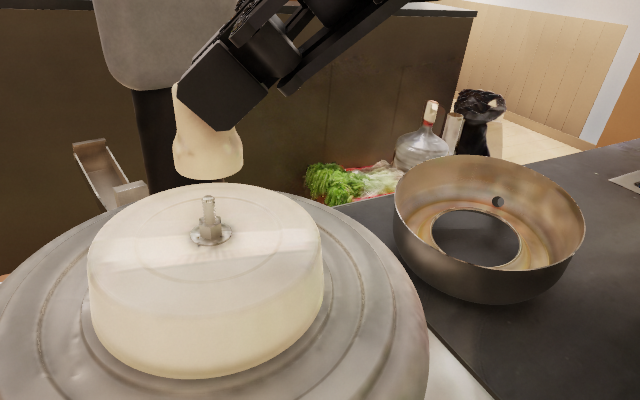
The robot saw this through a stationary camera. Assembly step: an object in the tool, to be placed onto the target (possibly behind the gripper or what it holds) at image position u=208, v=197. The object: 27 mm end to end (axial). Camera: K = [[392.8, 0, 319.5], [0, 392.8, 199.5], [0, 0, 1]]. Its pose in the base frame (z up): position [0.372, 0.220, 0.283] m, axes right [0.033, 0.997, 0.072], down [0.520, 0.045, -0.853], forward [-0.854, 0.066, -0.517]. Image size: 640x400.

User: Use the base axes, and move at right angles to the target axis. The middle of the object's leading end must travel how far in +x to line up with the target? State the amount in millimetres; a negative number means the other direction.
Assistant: -2.4
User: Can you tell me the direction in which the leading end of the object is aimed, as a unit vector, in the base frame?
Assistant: [0.01, 0.02, -1.00]
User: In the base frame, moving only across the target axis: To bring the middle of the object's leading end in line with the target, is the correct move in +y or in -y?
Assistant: -y
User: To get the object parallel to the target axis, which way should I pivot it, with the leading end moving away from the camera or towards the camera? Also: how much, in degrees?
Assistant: 0.5° away
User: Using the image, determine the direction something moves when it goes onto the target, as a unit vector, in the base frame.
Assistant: [0.00, 0.00, -1.00]
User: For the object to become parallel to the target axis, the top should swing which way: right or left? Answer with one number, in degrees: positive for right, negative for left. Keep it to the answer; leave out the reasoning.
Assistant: 0.8
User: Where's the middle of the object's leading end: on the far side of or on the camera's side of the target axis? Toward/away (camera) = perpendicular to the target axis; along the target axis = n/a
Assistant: Camera's side
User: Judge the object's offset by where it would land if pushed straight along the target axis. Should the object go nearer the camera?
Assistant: No
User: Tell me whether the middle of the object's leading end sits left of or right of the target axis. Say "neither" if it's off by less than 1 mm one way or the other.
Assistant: Right
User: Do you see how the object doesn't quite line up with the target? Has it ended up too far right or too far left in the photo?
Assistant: It's ended up too far right.
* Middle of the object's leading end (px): [209, 165]
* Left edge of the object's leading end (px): [175, 167]
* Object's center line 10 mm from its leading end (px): [207, 137]
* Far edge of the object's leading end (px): [208, 151]
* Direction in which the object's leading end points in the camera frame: [-0.06, 0.86, 0.51]
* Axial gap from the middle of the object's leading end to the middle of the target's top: 14.2 mm
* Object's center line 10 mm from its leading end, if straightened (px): [207, 137]
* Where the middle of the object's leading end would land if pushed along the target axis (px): [212, 201]
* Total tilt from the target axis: 1.0°
